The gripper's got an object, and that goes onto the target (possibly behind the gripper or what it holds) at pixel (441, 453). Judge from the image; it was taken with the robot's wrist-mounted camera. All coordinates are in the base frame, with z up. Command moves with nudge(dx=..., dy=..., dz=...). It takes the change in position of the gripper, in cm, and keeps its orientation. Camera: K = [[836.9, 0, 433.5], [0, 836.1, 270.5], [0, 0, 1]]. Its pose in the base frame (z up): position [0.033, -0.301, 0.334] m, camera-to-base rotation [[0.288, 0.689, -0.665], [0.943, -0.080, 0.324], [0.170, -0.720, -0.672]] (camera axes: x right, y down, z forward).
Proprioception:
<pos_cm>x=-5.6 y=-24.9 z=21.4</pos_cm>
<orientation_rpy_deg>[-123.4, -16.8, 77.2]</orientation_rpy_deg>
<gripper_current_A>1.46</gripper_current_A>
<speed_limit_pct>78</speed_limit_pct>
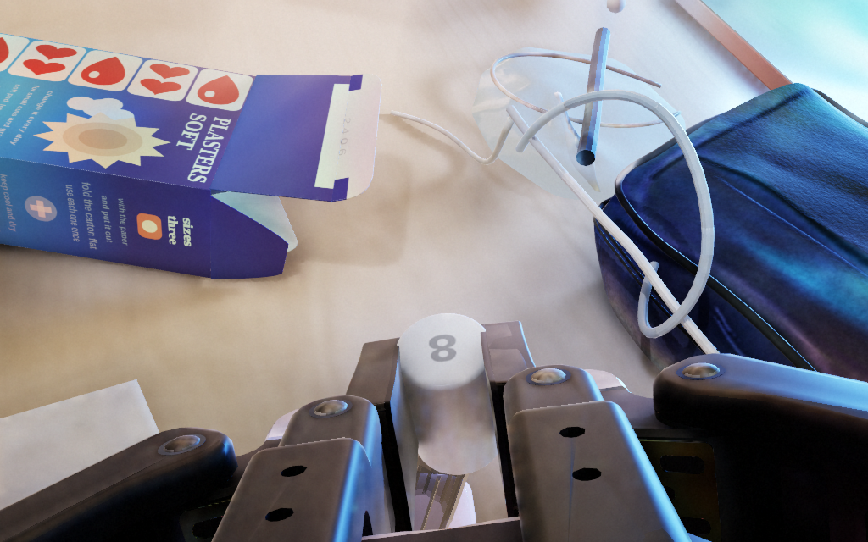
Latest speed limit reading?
78%
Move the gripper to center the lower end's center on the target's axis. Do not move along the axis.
nudge(dx=-0.1, dy=-0.3, dz=0.0)
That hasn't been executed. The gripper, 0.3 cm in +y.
nudge(dx=0.0, dy=0.3, dz=0.0)
